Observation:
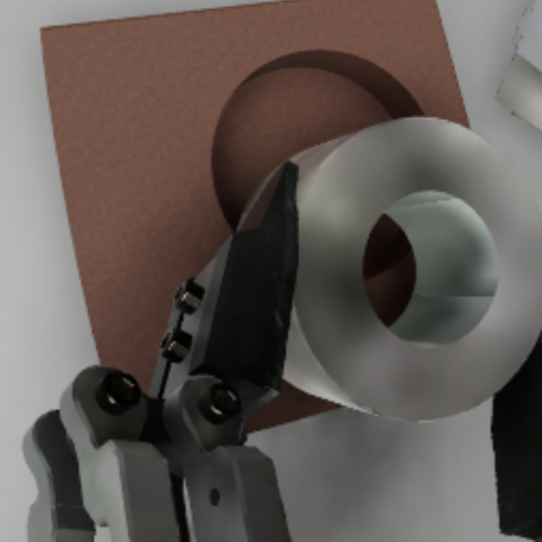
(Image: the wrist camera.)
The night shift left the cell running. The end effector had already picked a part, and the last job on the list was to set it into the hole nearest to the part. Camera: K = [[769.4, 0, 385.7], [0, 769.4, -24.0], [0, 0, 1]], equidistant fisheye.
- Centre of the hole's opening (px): (330, 165)
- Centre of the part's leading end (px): (358, 270)
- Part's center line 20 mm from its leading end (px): (401, 269)
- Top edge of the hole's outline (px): (304, 49)
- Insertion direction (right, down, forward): [-0.39, 0.36, 0.85]
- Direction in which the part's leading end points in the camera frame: [-0.49, 0.33, 0.80]
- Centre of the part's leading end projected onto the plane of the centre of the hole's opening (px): (325, 271)
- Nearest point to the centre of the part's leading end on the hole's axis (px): (363, 151)
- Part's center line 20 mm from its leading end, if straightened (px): (391, 269)

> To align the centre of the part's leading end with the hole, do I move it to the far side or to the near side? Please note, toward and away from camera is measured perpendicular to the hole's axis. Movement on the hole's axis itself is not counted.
Far side

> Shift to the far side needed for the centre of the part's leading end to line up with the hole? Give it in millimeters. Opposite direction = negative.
8.4

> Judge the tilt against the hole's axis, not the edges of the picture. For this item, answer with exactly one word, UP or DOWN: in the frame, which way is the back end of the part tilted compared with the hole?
DOWN

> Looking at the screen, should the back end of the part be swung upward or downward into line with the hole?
upward

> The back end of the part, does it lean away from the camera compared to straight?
Yes

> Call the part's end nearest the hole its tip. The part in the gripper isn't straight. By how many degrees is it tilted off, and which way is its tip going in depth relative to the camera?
6.7°, tip toward the camera
